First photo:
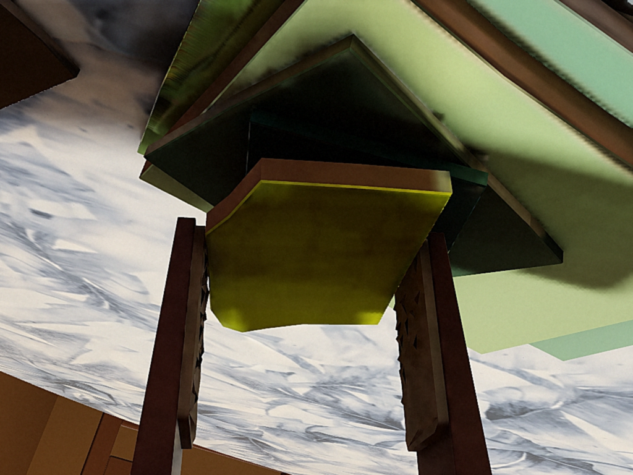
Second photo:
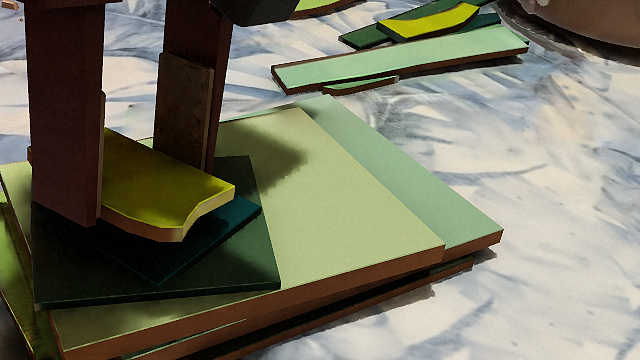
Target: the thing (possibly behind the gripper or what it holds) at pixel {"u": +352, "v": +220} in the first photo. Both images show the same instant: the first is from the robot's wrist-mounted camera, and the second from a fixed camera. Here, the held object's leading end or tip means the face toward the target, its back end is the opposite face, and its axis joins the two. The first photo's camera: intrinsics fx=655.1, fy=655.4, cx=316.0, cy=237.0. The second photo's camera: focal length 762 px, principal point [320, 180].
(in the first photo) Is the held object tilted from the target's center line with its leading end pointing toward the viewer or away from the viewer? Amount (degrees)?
away, 3 deg

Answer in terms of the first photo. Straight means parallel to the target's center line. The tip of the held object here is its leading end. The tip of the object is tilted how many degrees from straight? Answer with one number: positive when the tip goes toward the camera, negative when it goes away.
-3°

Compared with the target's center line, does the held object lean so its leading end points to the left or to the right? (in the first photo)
left

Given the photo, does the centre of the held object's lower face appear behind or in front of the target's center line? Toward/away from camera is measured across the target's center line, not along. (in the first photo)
in front

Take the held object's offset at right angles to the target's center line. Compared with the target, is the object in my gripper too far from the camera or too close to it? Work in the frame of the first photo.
It's too close to the camera.

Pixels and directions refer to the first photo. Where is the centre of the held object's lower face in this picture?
[306, 255]

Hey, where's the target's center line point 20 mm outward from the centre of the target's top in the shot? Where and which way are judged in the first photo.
[334, 299]

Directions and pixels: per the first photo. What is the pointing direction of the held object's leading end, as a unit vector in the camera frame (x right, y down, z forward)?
[-0.02, -0.87, 0.50]

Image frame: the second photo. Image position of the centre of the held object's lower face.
[128, 187]

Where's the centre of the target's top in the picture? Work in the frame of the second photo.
[151, 207]

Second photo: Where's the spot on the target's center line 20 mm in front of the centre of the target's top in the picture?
[149, 159]

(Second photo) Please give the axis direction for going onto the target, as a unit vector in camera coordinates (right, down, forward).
[-0.10, 0.80, 0.60]

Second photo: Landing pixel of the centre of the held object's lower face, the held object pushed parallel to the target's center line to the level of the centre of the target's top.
[130, 216]

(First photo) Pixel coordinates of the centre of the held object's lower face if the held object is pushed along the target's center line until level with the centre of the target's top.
[318, 208]

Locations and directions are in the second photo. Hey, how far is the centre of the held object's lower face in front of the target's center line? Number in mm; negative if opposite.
+4

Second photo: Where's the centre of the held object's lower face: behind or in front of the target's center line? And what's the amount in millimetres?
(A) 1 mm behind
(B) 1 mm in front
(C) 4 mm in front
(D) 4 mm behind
C

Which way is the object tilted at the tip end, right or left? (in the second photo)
Left

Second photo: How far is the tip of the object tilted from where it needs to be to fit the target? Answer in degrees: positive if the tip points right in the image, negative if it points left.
-7°

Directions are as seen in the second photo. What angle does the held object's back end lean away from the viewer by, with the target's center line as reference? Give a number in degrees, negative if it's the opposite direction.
+12
